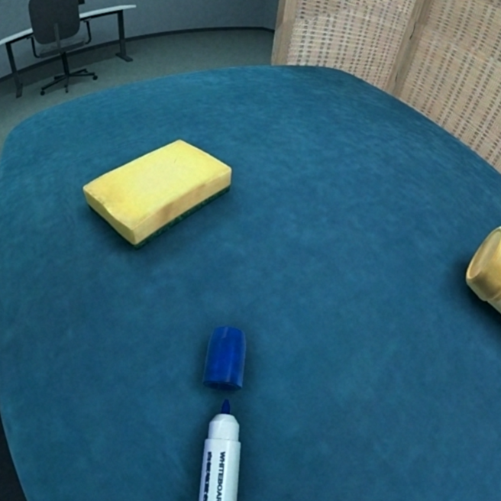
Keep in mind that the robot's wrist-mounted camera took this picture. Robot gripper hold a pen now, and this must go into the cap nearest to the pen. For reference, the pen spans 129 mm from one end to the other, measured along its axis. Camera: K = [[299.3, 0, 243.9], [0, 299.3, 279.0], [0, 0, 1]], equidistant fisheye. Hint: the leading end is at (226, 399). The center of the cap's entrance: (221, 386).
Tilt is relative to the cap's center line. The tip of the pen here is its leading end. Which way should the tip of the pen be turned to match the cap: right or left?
Right
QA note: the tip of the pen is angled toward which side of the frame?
Left
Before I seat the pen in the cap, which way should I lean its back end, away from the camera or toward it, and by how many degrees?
Away from the camera, by 6.0 degrees.
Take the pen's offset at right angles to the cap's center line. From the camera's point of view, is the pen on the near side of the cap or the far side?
The near side.
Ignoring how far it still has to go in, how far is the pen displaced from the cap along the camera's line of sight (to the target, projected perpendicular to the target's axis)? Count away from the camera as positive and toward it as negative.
-4.3 mm
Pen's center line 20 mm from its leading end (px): (222, 441)
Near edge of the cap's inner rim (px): (222, 383)
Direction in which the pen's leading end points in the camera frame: [0.06, -0.76, 0.65]
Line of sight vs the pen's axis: 73.0°
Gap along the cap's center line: 7.1 mm
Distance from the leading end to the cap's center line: 5.2 mm
